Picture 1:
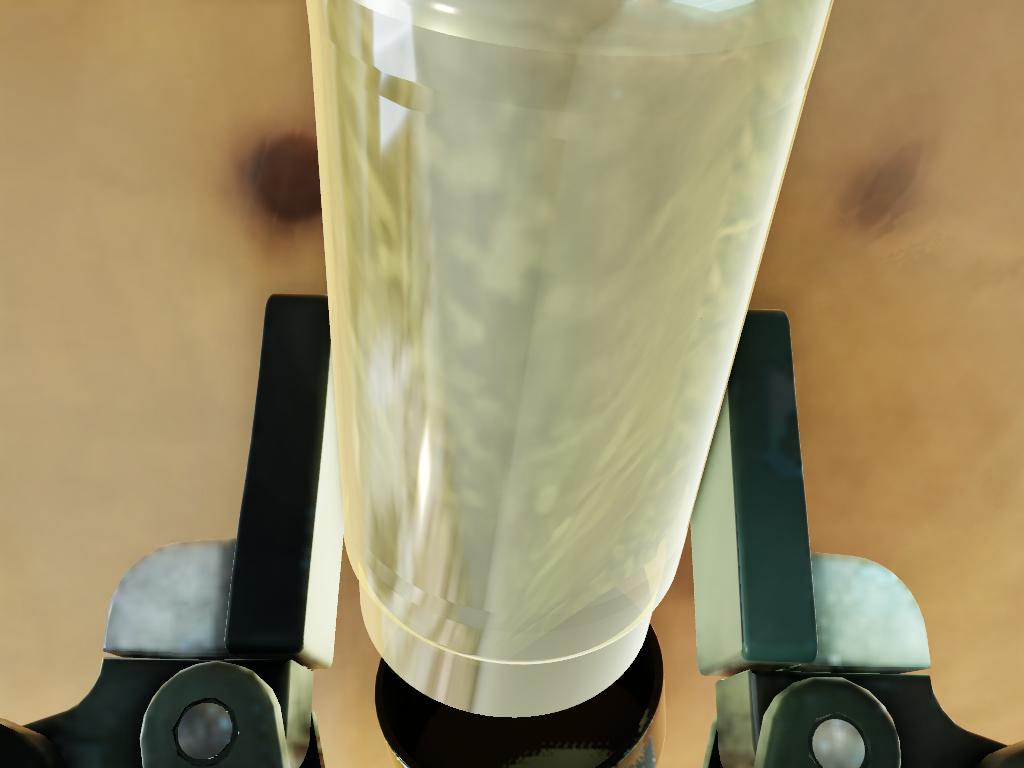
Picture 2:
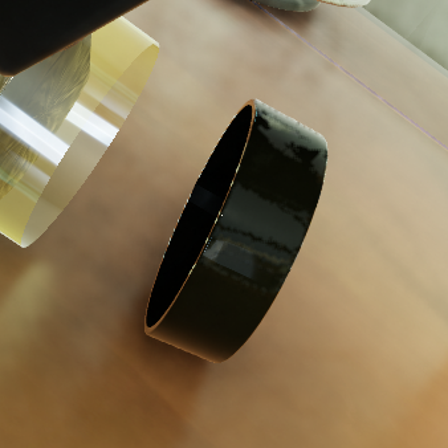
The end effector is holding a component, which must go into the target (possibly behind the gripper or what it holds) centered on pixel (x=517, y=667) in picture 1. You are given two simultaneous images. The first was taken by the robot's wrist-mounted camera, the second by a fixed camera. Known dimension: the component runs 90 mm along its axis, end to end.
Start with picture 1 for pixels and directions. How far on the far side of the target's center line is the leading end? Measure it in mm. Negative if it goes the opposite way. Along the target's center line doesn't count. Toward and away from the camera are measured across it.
-2.7

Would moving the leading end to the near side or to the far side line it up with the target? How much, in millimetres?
Far side, 2.7 mm

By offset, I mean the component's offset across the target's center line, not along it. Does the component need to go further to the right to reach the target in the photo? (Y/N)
N

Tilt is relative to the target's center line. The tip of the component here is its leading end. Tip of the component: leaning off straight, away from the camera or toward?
Away

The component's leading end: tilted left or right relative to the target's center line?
Left

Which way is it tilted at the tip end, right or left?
left

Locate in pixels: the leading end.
(506, 585)

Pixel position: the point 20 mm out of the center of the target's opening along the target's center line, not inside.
(499, 574)

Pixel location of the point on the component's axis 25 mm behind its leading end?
(519, 455)

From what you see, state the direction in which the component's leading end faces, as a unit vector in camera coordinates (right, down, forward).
[-0.07, 0.76, 0.64]

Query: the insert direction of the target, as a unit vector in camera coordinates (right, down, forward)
[0.12, 0.81, 0.57]

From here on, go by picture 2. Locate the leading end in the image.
(91, 147)

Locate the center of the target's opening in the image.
(196, 216)

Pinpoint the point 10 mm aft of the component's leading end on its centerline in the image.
(38, 110)

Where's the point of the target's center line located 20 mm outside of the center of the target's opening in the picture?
(86, 164)

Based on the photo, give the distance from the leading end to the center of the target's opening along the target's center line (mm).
20.4 mm

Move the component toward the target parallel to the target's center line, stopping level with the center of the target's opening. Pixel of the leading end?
(203, 201)

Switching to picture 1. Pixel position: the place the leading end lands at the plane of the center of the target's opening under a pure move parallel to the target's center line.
(524, 680)

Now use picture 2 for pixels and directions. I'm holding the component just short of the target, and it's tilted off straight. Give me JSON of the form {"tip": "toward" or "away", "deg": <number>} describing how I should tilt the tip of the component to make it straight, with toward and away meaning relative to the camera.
{"tip": "away", "deg": 7.4}

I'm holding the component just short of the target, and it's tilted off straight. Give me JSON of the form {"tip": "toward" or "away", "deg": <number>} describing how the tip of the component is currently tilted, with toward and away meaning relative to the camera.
{"tip": "toward", "deg": 7.4}
